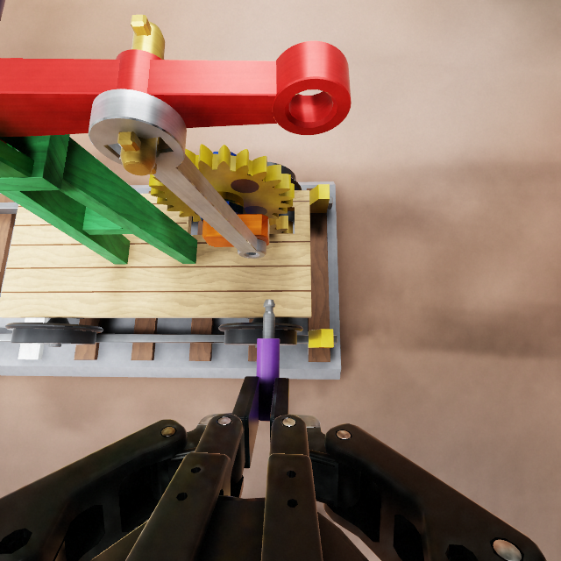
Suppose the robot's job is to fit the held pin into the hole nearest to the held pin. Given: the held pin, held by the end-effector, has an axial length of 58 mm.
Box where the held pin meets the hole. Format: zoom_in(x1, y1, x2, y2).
zoom_in(200, 230, 340, 370)
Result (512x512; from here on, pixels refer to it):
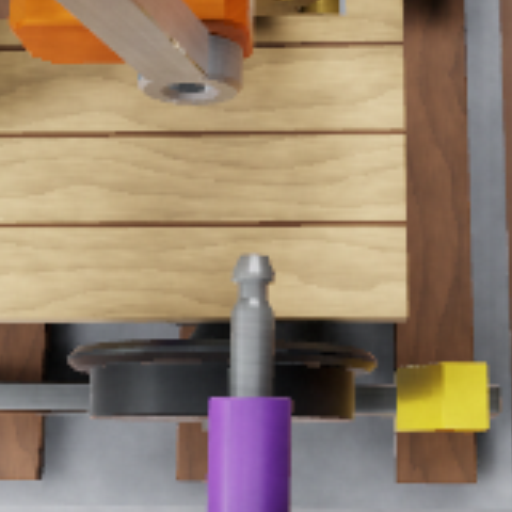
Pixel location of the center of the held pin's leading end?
[253, 255]
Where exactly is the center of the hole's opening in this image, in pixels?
[189, 91]
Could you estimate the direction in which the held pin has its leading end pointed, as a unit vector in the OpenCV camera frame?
[0.01, -0.98, 0.19]
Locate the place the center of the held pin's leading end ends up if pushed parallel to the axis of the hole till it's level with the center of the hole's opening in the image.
[255, 96]
